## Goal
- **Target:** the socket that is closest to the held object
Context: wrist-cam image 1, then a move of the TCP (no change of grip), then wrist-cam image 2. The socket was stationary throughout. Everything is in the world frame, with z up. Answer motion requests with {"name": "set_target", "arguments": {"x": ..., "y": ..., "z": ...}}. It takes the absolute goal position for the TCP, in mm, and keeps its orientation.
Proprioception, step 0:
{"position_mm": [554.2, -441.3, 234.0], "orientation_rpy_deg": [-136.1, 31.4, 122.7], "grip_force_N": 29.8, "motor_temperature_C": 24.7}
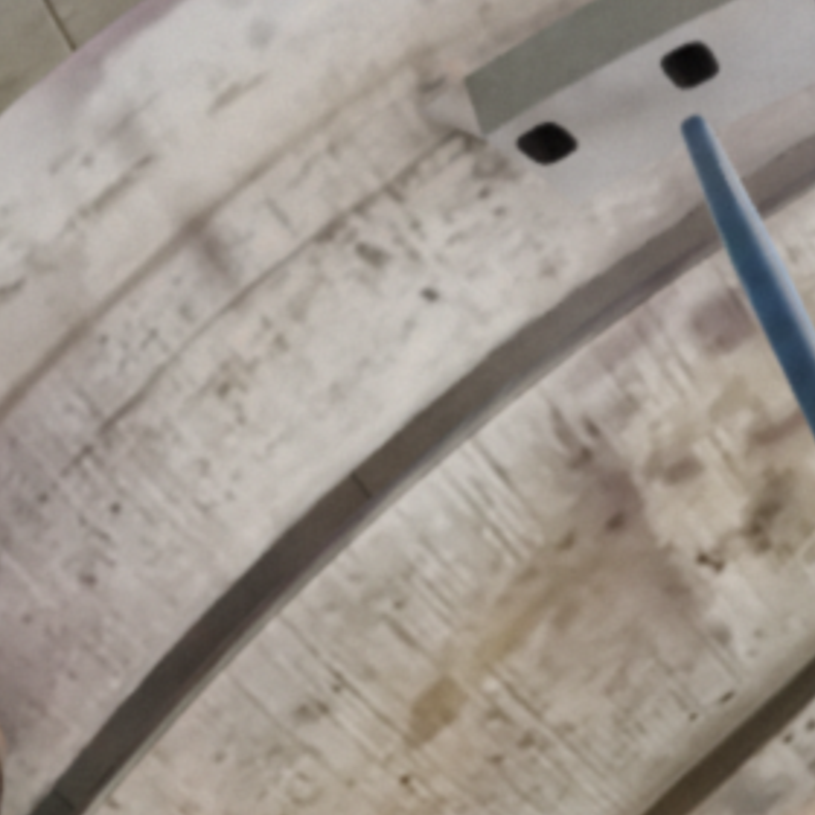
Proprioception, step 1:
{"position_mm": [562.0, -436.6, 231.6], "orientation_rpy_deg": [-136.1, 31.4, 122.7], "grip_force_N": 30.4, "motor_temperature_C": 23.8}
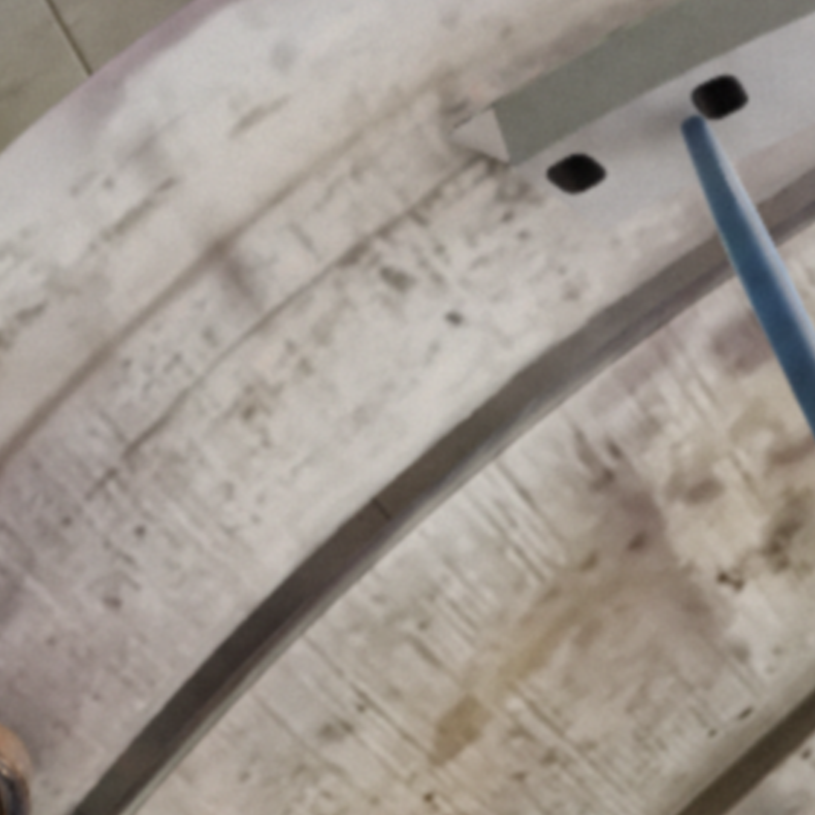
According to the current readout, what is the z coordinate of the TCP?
231.6 mm
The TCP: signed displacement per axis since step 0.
[7.8, 4.7, -2.4]
